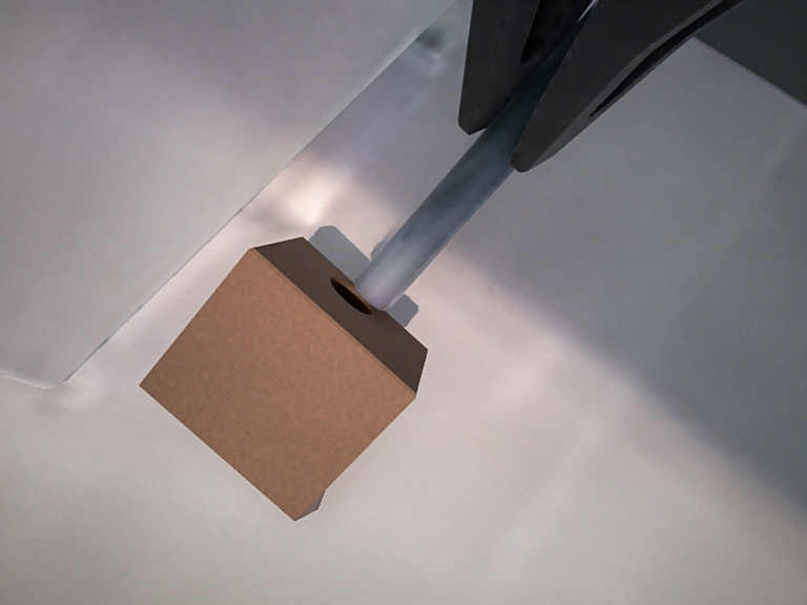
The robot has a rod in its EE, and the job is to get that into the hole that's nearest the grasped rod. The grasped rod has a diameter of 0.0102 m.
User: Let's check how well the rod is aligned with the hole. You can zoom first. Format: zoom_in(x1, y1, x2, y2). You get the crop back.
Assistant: zoom_in(310, 180, 500, 370)
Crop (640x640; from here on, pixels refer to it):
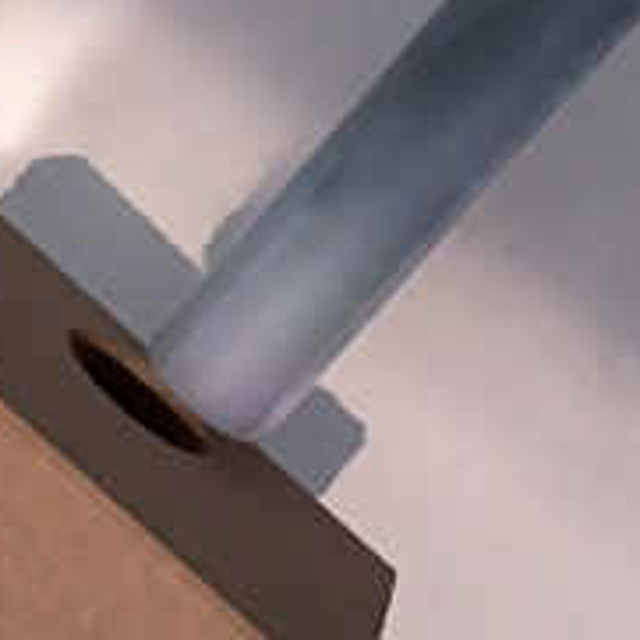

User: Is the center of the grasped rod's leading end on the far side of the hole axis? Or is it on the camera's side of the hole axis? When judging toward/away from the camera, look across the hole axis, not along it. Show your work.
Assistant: Leading end at (200, 396), hole at (140, 390)
Gap along the axis ≈ 1.2 mm
Pushed straight in, it lands at (189, 409)
Its miss has a component of 18.5 px away from the camera
Scale that way ≈ 4.05 px/mm
Offset = 18.5 / 4.05 = 4.6 mm
Final answer: Far side

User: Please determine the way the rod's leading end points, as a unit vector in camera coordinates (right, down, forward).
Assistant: [-0.65, 0.72, 0.24]

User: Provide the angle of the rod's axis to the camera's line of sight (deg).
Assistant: 74°

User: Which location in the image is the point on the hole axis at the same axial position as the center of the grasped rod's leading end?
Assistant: (152, 377)
